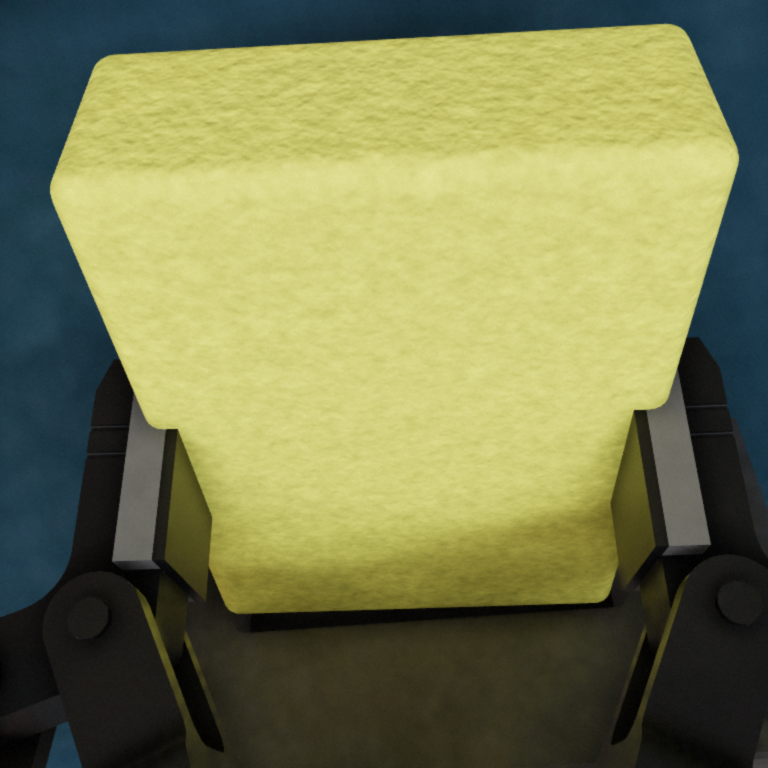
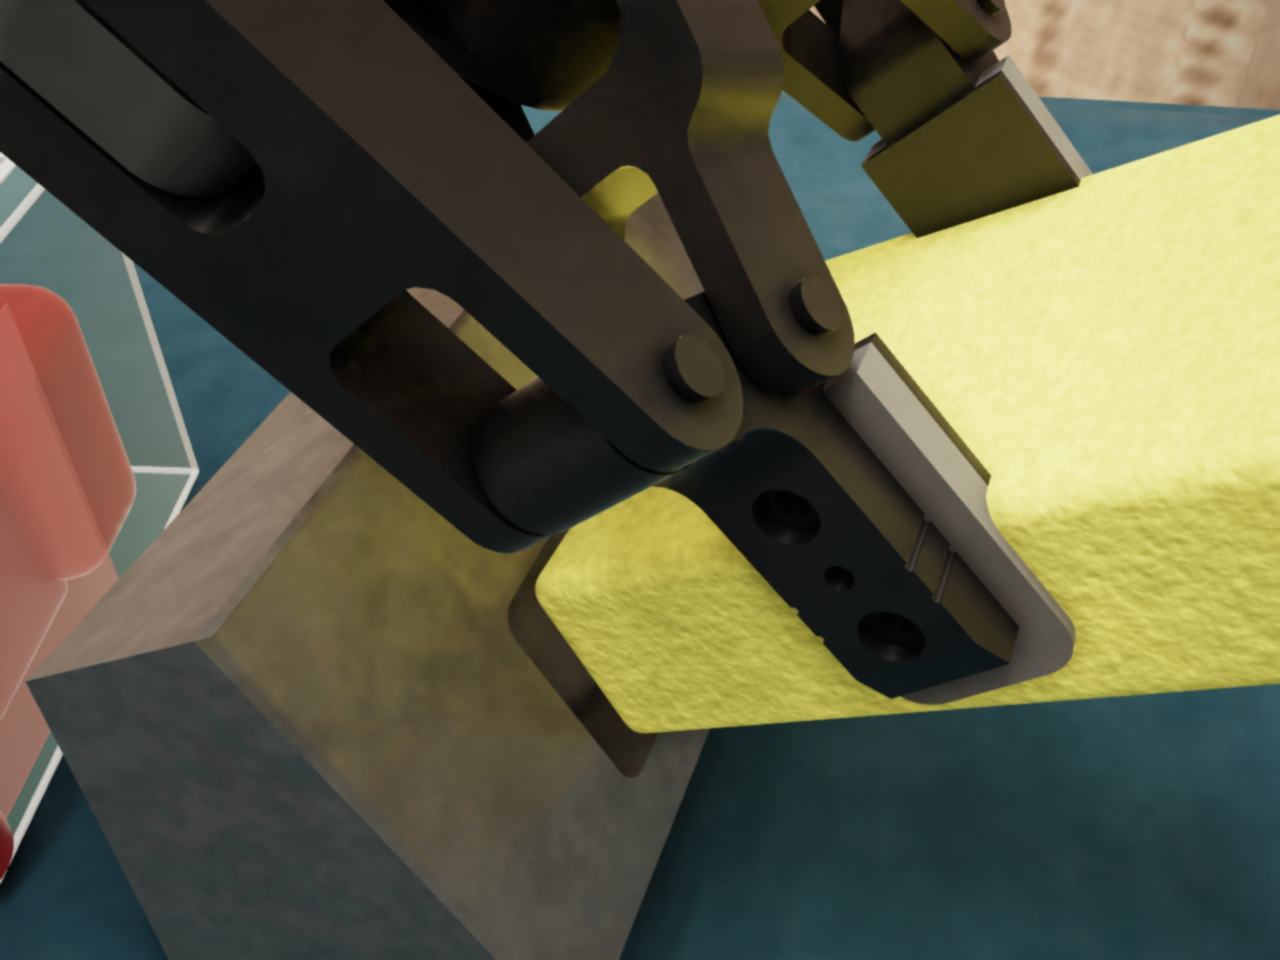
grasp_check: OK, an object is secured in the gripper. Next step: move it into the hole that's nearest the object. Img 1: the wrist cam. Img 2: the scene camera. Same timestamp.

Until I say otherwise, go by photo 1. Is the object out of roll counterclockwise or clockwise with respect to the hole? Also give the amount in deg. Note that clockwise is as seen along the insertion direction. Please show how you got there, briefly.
Across its leading end, its midline runs from [235, 554] to [596, 542]
Matched to the hole, that would run from [234, 559] to [595, 538]
So it's rolled about 2° clockwise
Final answer: 2° clockwise
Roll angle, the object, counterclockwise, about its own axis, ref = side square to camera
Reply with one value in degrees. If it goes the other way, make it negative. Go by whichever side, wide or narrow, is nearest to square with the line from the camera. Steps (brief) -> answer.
Across its leading end, its midline runs from [235, 554] to [596, 542]
Square to the camera, that would run from [234, 558] to [596, 538]
So it's rolled about 1° clockwise
Final answer: -1
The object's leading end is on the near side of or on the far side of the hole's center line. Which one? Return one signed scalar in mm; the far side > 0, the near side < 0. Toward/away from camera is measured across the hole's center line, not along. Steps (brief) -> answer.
Photo 1: leading end at [414, 548], hole at [423, 545]
Photo 2: leading end at [677, 493], hole at [668, 512]
Let g be the gap along the axis, d the offset away from photo 1's camera, and s the offset to the right in photo 1
s ≈ -1.8 mm
In photo 1 it looks -0.5 mm out along the axis: 0.48 g + 0.88 d + 0.01 s = -0.5
In photo 2 it looks 1.9 mm out along the axis: 0.83 g + 0.33 d - 0.46 s = 1.9
Solving: g = 1.9 mm, d = -1.6 mm
Final answer: -1.6
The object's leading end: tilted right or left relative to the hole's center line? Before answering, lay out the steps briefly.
Leading end at [414, 548]
50 mm back along its center line: [404, 381]
If it were straight, that would be at [394, 386]
The difference has a component of 10.9 px right
At about 6.75 px/mm, that's 10.9 / 6.75 = 1.6 mm
Its back end leans asin(1.6 / 50) = 2° that way, so its leading end points left
Final answer: Left
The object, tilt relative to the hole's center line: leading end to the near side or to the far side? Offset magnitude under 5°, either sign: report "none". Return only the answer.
none
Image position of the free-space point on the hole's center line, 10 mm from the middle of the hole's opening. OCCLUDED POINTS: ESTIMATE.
[420, 519]
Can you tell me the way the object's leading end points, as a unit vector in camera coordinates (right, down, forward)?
[0.06, 0.64, 0.77]
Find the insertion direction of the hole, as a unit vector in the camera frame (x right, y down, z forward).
[0.09, 0.62, 0.78]
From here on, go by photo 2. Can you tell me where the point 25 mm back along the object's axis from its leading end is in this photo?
[830, 460]
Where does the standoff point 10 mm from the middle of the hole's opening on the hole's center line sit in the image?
[726, 498]
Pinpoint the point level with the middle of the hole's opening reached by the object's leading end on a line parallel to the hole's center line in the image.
[666, 496]
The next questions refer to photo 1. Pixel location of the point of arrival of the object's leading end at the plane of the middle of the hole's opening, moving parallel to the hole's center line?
[415, 553]
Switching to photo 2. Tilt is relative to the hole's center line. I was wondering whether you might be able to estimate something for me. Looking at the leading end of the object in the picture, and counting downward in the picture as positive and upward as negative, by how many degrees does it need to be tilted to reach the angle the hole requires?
+2°
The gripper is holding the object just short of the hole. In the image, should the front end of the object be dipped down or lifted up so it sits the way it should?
down
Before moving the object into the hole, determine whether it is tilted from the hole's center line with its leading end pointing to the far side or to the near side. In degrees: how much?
1° to the far side
